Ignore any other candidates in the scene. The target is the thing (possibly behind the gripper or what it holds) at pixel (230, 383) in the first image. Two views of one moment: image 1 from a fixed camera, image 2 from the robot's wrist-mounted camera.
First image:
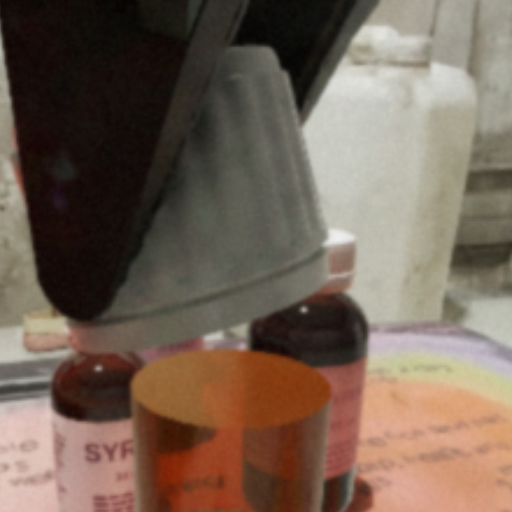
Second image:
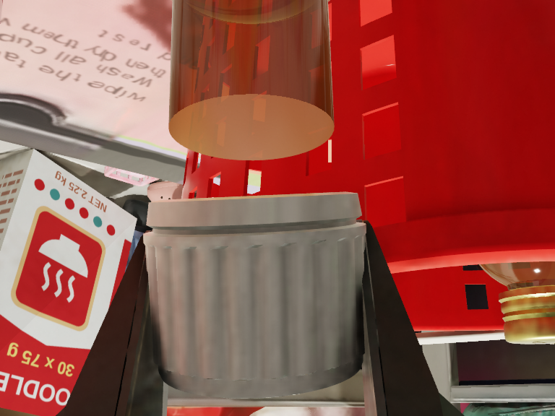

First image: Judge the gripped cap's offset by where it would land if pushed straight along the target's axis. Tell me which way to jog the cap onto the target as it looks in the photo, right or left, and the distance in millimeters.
Right, 3.6 millimeters
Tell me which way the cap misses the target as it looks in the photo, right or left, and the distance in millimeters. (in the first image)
Left, 3.6 millimeters
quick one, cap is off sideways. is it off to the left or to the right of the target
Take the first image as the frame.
to the left
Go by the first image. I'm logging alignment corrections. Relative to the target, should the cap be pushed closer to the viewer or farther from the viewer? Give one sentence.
It should be pushed closer to the viewer.
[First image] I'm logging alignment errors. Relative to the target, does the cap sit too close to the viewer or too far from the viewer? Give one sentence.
It sits too far from the viewer.
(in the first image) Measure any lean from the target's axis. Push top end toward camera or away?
toward
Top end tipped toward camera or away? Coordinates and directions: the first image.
away
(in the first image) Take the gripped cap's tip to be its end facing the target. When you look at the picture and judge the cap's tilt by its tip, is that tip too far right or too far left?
The tip is too far right.
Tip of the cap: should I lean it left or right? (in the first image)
Left.
